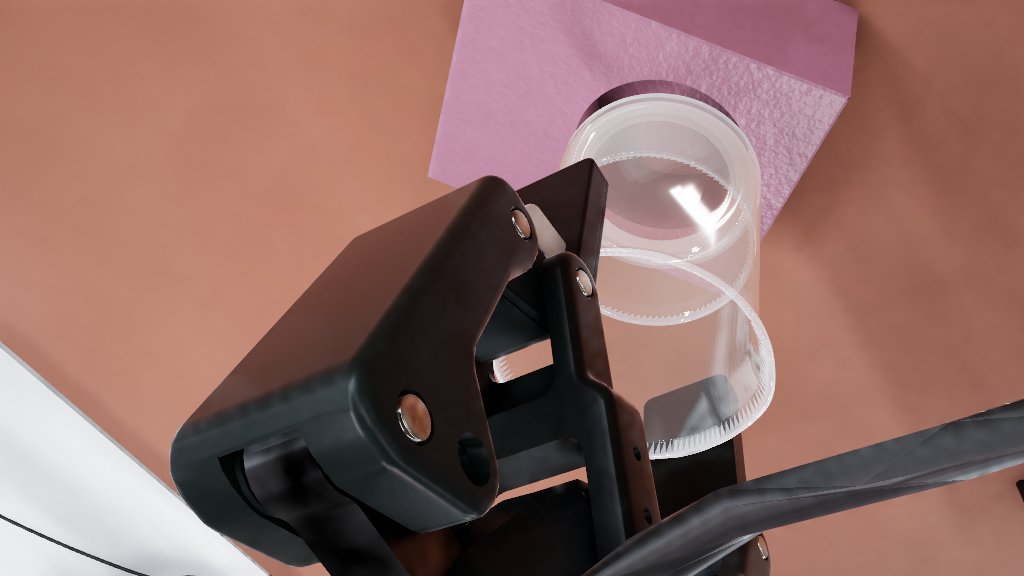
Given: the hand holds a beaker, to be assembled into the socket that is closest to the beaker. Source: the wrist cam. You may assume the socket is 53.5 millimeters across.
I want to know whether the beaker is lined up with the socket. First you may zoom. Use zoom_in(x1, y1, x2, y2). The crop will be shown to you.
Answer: zoom_in(400, 0, 970, 570)
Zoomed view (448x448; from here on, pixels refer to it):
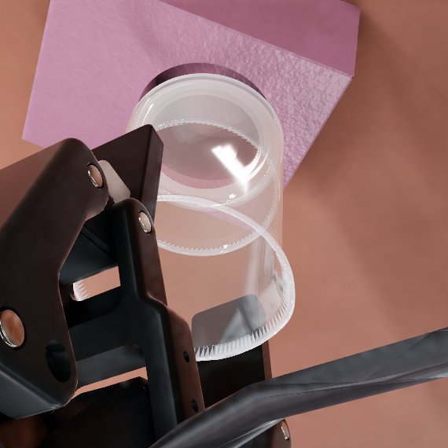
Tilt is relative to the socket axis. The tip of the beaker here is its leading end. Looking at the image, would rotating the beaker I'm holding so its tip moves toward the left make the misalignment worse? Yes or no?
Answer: Yes
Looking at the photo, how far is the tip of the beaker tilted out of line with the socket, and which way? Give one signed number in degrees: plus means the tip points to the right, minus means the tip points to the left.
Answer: -5°
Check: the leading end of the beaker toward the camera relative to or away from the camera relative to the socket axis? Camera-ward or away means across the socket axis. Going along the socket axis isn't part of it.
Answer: toward
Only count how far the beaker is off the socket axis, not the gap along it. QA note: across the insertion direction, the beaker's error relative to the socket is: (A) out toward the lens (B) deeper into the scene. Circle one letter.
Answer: A
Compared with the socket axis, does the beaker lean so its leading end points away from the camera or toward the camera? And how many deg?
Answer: away, 5°
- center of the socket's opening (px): (203, 125)
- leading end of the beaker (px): (203, 141)
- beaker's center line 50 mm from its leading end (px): (186, 234)
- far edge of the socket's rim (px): (185, 175)
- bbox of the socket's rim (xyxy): [136, 62, 273, 180]
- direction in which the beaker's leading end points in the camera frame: [0.22, -0.62, 0.75]
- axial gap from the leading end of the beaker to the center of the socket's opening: 32 mm
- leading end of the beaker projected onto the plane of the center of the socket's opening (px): (220, 92)
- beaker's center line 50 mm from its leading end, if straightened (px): (169, 239)
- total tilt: 7°
